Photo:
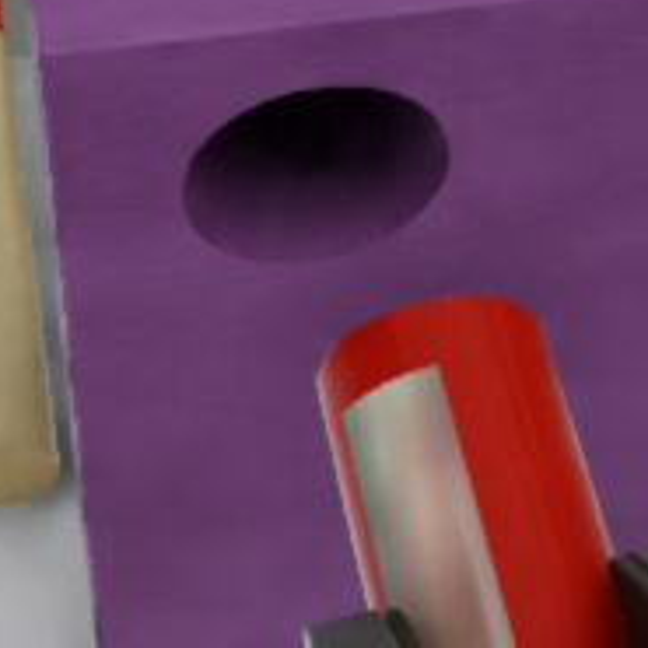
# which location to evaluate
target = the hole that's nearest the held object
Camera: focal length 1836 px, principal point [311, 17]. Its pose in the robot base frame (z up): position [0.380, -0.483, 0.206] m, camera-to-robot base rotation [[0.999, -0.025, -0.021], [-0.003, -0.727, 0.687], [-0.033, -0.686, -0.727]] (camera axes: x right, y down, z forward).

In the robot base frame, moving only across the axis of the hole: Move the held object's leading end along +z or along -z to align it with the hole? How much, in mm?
0 mm
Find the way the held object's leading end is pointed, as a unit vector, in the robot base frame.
[-0.19, 0.98, 0.08]
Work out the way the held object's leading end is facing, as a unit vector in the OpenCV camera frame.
[-0.20, -0.76, 0.62]
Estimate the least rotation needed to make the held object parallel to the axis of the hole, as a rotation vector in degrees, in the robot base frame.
[-4, -1, 0]
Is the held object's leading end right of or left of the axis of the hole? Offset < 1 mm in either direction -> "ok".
Right
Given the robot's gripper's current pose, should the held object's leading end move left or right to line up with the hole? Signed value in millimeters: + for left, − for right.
5
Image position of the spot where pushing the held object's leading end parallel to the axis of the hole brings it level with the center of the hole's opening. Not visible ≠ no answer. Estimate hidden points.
[375, 168]
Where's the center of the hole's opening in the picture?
[316, 178]
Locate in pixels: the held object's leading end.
[429, 355]
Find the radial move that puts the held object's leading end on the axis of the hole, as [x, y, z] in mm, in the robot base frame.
[-4.5, -0.9, 0.0]
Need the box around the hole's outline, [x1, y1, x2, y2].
[182, 86, 450, 263]
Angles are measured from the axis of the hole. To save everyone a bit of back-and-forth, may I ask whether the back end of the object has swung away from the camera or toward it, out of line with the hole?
Away
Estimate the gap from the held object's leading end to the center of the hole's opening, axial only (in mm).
17 mm
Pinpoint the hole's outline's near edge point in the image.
[291, 92]
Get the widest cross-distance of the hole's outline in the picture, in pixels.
273 px
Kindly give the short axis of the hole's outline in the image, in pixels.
168 px
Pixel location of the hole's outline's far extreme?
[339, 255]
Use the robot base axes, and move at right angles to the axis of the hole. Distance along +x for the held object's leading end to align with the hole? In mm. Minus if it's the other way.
-4
